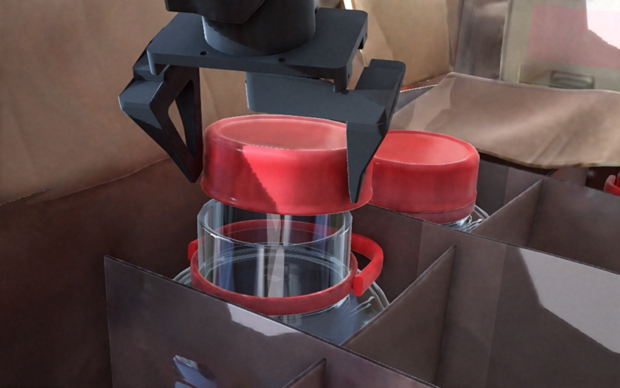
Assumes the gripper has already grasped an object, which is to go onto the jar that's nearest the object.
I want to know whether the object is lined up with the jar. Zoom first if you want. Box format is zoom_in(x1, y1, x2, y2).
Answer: zoom_in(140, 0, 420, 280)
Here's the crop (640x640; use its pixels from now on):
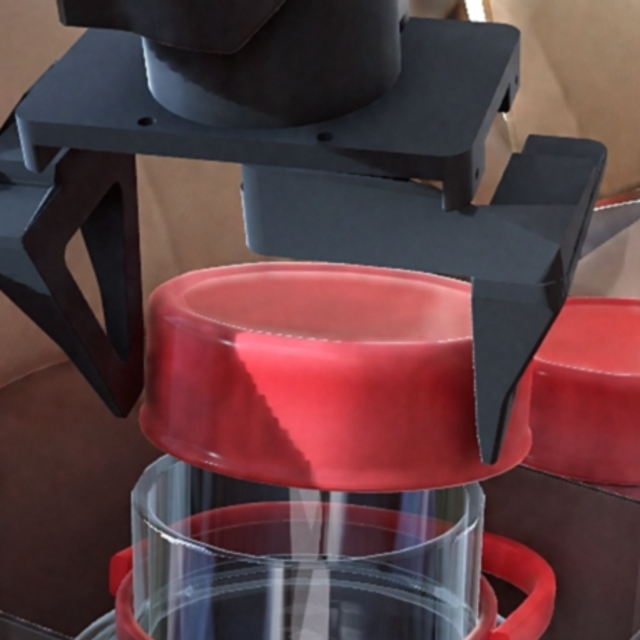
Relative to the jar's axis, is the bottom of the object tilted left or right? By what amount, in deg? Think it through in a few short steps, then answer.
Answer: Bottom at (336, 428)
30 mm back along its center line: (342, 323)
If it were straight, that would be at (338, 325)
The difference has a component of 4.0 px right
At about 3.63 px/mm, that's 4.0 / 3.63 = 1.1 mm
Its upper end leans asin(1.1 / 30) = 2° that way, so its bottom points left
=> Left, 2°
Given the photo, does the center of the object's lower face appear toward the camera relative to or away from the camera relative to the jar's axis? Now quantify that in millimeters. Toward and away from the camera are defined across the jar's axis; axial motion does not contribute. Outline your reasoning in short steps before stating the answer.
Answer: Bottom at (336, 428), jar at (309, 488)
Gap along the axis ≈ 15.3 mm
Pushed straight on, it lands at (335, 478)
Its miss has a component of 10.3 px away from the camera
Scale that way ≈ 1.33 px/mm
Offset = 10.3 / 1.33 = 7.7 mm
=> Away, 7.7 mm
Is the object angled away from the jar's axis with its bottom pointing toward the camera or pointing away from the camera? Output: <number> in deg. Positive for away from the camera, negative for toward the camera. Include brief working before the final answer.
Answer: If it were straight, the object would be seen about 70° from end-on
It's seen about 73° from end-on
Its upper end leans 73 - 70 = 3° away from the camera, so its bottom points toward the camera
=> -3
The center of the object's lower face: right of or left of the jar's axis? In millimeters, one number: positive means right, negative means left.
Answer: 7.1
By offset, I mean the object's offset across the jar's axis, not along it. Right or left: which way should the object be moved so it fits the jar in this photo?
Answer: left
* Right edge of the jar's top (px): (485, 491)
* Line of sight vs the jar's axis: 68°
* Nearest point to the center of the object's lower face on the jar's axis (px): (310, 437)
